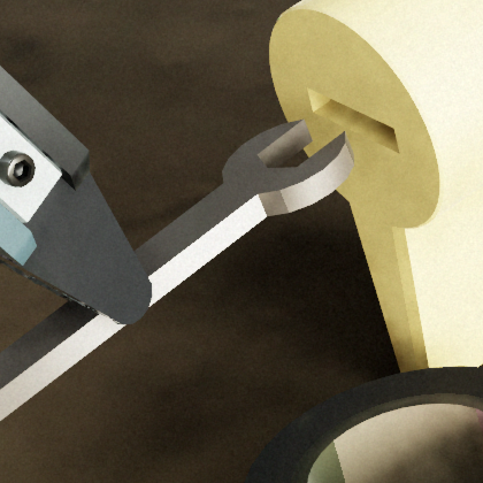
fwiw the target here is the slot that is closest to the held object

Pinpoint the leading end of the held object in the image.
[328, 135]
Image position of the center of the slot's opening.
[352, 120]
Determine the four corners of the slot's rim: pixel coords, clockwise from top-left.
[306, 87], [394, 128], [399, 153], [312, 112]
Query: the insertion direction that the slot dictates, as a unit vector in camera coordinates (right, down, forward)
[0.72, -0.51, 0.47]
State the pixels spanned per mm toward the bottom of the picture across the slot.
5.9
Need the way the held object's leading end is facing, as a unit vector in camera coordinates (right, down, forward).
[0.70, -0.56, 0.45]
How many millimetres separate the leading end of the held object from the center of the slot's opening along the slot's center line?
6.6 mm
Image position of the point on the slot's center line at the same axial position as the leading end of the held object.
[324, 139]
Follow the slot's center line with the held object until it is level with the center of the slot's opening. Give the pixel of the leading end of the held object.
[357, 116]
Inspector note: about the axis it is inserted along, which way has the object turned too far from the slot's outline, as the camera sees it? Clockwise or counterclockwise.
counterclockwise
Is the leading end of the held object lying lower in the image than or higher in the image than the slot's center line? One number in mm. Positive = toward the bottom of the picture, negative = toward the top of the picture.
0.0
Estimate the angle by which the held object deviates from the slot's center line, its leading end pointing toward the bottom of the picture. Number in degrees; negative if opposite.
-3.3
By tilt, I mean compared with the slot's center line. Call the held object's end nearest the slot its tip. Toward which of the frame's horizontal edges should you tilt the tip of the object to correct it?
Toward the bottom edge
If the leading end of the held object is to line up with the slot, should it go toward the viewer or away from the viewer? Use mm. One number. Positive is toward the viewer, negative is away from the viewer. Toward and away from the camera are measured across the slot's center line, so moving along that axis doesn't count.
-2.1
